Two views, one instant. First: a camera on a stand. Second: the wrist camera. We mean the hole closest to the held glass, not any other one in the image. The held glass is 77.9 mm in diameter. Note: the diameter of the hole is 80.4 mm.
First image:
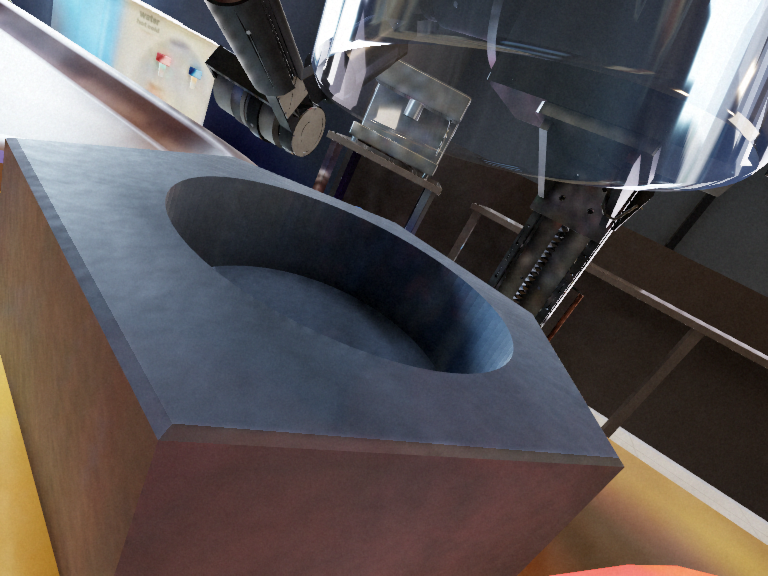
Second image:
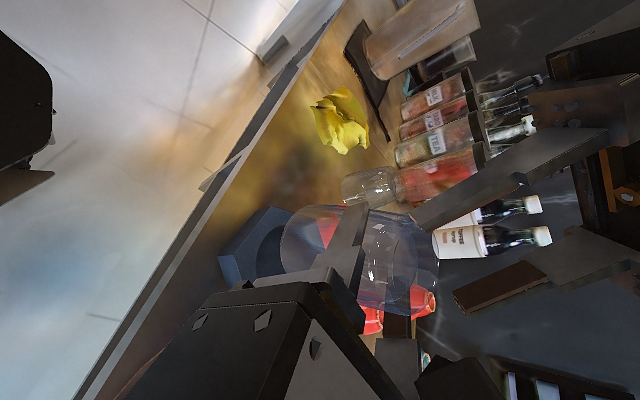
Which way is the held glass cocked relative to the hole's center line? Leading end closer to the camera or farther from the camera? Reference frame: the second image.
farther

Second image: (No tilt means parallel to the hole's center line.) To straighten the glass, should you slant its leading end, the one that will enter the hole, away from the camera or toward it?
toward

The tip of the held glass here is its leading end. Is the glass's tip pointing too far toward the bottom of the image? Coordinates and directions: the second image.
No

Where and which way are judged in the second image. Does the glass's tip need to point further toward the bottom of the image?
Yes

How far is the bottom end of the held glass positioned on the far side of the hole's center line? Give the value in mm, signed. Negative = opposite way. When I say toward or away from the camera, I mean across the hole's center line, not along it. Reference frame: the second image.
4.0

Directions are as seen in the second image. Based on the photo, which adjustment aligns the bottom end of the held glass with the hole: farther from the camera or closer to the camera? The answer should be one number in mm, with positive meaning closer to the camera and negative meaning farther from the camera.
4.0
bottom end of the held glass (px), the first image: (503, 140)
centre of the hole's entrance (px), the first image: (359, 255)
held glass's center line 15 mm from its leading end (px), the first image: (530, 58)
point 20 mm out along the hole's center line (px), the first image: (397, 175)
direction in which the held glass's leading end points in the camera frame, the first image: [-0.26, 0.94, 0.23]
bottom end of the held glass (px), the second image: (315, 244)
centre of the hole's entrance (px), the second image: (290, 262)
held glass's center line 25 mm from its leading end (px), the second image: (332, 247)
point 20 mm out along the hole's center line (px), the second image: (303, 262)
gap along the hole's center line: 35.5 mm
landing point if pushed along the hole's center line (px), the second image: (293, 246)
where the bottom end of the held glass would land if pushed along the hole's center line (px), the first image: (420, 288)

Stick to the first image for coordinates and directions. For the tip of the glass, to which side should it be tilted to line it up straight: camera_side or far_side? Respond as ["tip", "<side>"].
["tip", "far_side"]

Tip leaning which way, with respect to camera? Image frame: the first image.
Toward the camera.
